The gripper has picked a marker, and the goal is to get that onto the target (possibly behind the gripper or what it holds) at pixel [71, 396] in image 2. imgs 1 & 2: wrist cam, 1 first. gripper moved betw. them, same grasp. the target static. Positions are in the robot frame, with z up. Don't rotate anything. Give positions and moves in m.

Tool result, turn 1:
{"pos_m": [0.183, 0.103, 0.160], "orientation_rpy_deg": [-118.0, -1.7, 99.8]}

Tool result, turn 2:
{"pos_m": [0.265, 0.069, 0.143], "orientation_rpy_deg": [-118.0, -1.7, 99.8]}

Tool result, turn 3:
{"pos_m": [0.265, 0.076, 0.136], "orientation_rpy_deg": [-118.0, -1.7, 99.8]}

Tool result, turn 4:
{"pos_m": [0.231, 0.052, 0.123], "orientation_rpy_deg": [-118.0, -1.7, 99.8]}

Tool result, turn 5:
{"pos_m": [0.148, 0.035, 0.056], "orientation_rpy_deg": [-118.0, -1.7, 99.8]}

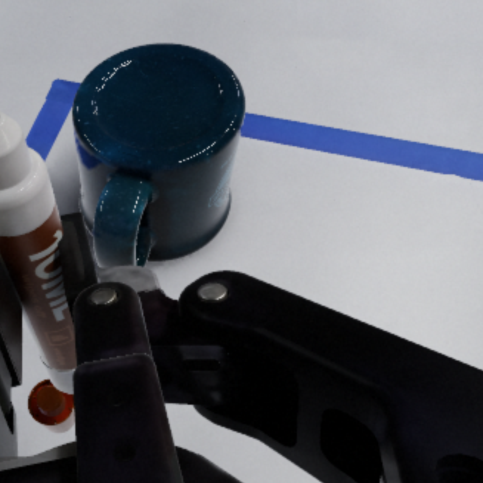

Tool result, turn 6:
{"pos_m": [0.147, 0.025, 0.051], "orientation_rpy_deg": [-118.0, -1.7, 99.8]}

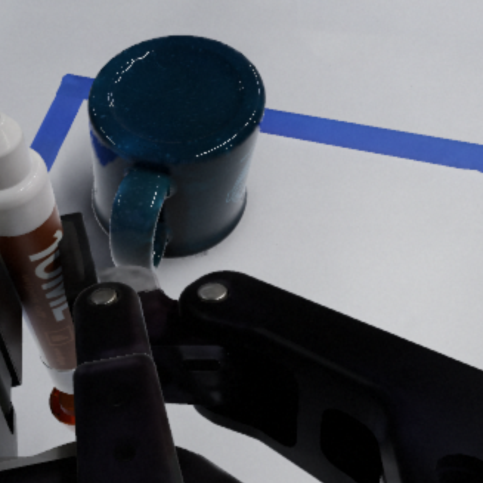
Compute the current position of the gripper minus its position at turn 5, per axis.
[-0.001, -0.010, -0.005]
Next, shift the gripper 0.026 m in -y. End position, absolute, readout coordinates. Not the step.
[0.147, -0.001, 0.051]
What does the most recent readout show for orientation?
[-118.0, -1.7, 99.8]
